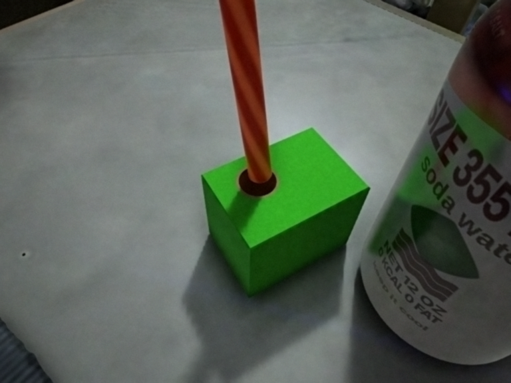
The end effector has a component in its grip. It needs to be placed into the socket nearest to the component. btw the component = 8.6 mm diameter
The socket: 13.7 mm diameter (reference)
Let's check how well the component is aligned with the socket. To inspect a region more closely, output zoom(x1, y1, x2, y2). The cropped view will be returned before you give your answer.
zoom(220, 120, 320, 220)
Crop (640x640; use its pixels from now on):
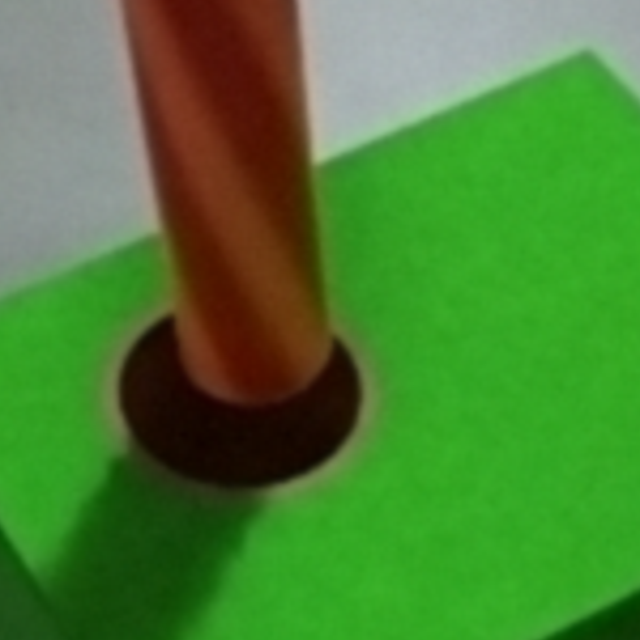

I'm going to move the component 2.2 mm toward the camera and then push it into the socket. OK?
No. Swing the component's back end 7.1° right and 3.1° toward the camera, pivoting on its lower end. Then make that move, and push it straight in.

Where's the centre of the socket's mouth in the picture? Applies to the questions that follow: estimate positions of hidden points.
(239, 390)

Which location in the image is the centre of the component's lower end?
(256, 351)

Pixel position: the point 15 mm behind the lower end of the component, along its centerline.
(230, 159)

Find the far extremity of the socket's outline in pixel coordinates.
(244, 297)

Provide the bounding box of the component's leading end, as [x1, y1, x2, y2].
[181, 296, 332, 408]

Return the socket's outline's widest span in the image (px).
243 px

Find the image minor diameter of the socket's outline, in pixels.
189 px

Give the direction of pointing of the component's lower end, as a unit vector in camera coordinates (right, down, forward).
[0.10, 0.64, 0.76]

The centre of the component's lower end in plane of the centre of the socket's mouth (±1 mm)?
yes

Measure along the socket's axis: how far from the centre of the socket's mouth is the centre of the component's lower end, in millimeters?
0.9 mm

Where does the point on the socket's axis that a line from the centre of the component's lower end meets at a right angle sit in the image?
(240, 380)

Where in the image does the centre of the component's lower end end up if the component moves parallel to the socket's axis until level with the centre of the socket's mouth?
(256, 360)

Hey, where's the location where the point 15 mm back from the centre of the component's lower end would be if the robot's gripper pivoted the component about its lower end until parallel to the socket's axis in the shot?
(265, 170)

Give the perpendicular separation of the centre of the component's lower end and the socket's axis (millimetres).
2.3 mm
